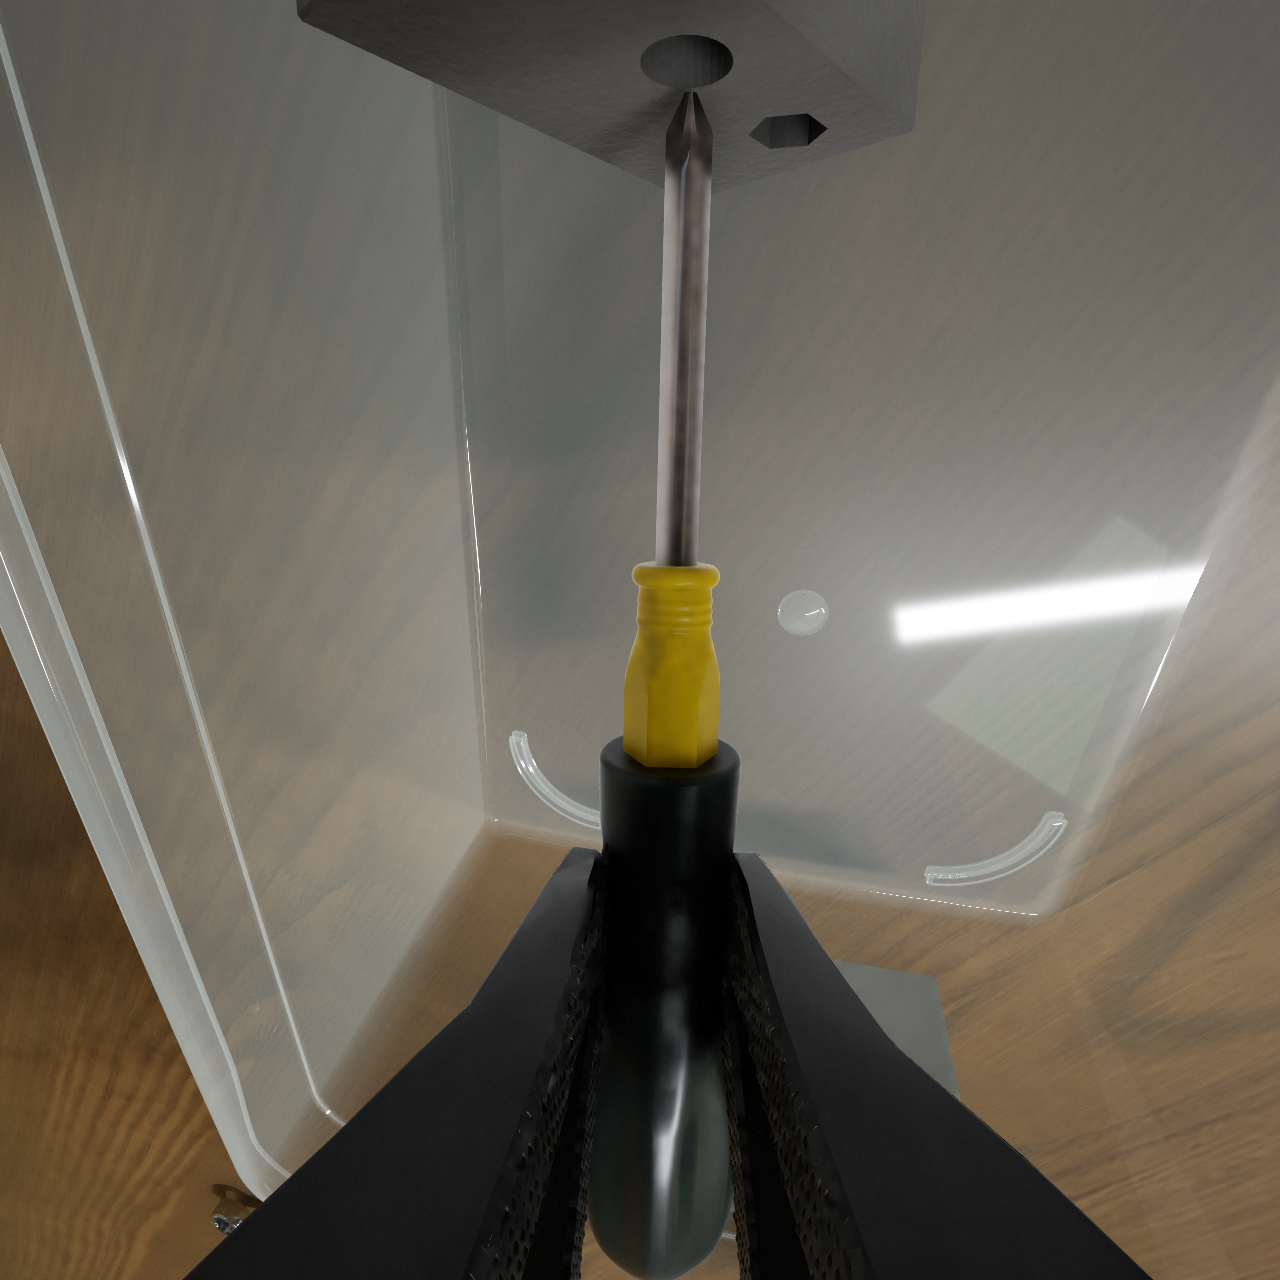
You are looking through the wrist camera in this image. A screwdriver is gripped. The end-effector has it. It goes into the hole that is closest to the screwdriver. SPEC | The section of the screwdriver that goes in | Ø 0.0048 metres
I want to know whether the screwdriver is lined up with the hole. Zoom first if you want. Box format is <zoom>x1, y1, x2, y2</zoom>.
<zoom>350, 0, 920, 570</zoom>
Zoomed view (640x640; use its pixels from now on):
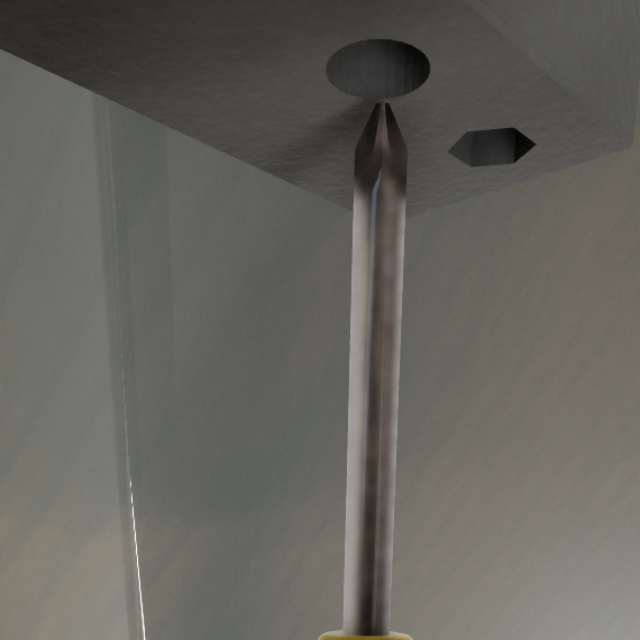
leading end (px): (382, 103)
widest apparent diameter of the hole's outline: 105 px
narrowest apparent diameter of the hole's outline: 60 px
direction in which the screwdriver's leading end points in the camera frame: [0.02, -0.98, -0.21]
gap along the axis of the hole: 1 mm
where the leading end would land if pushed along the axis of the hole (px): (383, 88)
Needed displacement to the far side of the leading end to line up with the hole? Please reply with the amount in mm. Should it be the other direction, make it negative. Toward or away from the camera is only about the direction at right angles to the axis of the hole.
-3
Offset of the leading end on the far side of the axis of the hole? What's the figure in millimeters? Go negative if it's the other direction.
+3
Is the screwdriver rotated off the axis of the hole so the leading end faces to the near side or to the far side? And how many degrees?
far side, 1 deg
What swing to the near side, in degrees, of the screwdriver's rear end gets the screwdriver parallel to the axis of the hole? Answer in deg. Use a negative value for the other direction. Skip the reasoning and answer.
-1
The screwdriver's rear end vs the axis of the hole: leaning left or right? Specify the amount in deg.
0 deg
